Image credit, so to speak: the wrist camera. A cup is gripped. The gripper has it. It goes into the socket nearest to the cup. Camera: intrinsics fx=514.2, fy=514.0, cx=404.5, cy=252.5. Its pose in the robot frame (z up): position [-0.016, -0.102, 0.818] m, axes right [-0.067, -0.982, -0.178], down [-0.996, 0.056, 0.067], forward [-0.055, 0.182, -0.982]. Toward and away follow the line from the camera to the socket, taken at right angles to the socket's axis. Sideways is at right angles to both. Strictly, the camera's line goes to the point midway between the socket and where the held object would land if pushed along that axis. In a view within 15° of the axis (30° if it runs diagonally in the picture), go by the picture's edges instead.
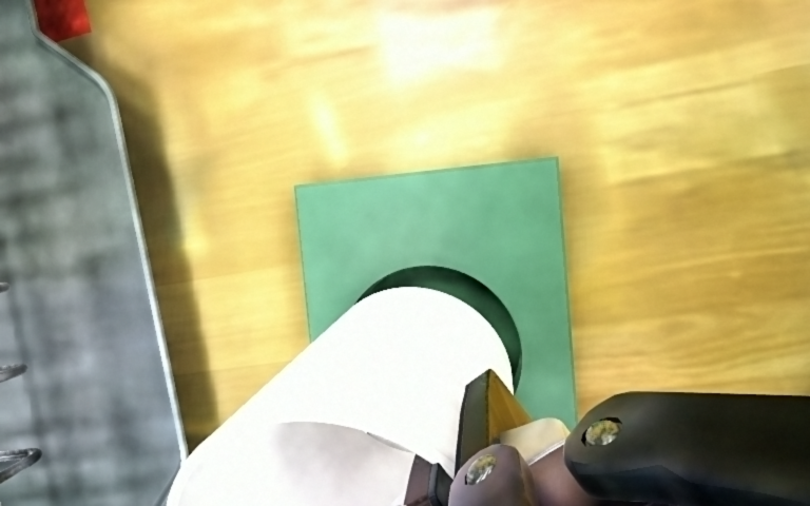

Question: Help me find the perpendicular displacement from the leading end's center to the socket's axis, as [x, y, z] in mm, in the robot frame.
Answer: [2.1, -2.3, 0.0]
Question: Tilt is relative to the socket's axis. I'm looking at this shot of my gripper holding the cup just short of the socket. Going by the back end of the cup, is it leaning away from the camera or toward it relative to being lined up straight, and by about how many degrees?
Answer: Away from the camera, 11°
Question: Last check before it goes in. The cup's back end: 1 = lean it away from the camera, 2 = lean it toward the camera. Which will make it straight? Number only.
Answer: 2
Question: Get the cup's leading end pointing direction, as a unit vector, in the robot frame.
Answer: [0.19, -0.04, -0.98]
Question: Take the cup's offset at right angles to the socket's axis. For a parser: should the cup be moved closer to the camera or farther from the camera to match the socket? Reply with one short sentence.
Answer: It should be moved closer to the camera.
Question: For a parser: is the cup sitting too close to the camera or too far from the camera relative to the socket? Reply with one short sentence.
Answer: It is too far from the camera.
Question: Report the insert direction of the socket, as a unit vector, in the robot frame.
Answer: [0.00, 0.00, -1.00]
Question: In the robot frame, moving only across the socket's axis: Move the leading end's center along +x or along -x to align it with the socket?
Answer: +x
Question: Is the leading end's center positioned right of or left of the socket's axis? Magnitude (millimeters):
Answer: left, 0.9 mm
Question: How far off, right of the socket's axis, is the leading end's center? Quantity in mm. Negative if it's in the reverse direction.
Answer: -0.9
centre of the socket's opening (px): [428, 356]
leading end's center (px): [416, 374]
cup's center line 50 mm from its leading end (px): [379, 469]
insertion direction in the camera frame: [0.18, -0.07, 0.98]
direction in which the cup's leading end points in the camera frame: [0.21, -0.25, 0.95]
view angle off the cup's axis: 30 deg
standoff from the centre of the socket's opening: 15.7 mm
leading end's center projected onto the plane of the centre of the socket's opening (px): [422, 361]
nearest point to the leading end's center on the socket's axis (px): [422, 368]
